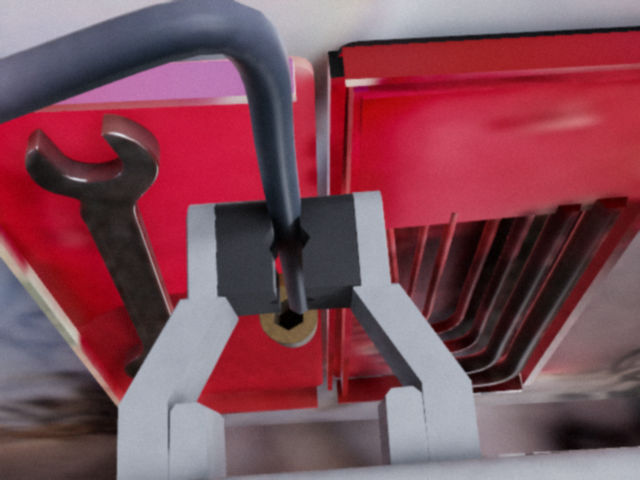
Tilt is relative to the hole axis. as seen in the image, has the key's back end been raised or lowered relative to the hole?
it's been raised.
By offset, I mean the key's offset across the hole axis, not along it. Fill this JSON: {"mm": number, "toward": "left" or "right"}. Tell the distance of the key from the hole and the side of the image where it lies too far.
{"mm": 4, "toward": "right"}
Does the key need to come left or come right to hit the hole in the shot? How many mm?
Left, 4 mm
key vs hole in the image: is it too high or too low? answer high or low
high
